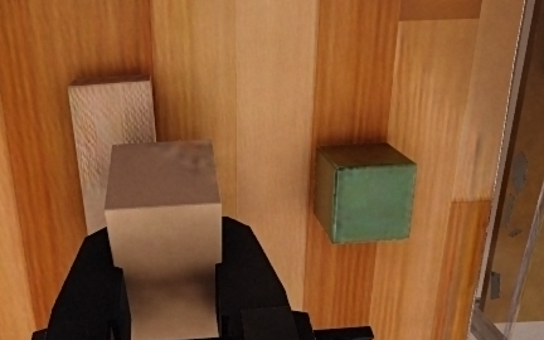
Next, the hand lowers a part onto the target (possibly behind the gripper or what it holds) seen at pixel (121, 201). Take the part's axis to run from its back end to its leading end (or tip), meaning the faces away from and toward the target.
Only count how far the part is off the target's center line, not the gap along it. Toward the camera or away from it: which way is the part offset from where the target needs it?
Toward

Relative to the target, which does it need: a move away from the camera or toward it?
away

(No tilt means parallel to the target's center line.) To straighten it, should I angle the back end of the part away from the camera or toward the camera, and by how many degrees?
Toward the camera, 17 degrees

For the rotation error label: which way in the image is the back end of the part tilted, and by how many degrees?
Right, 3°

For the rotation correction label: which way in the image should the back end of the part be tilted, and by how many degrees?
Left, 3°

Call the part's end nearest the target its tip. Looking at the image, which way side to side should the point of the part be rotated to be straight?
Right

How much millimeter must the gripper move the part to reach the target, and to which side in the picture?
17.0 mm to the left
